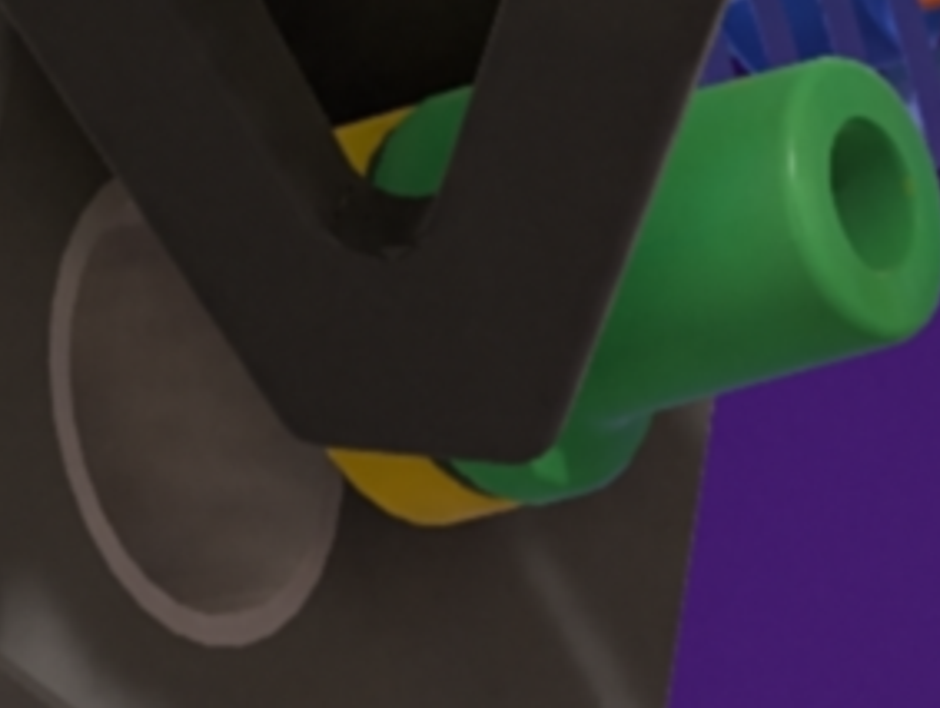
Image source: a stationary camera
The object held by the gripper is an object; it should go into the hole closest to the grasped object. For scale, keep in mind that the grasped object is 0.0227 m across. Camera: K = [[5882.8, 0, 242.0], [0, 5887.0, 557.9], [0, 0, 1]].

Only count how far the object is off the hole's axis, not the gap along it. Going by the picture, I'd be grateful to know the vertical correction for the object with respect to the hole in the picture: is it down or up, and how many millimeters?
Down, 2.1 mm
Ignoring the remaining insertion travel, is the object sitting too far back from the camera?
Yes.
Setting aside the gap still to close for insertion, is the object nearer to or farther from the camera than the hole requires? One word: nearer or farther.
farther
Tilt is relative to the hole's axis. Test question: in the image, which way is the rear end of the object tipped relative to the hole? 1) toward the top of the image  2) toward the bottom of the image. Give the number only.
1
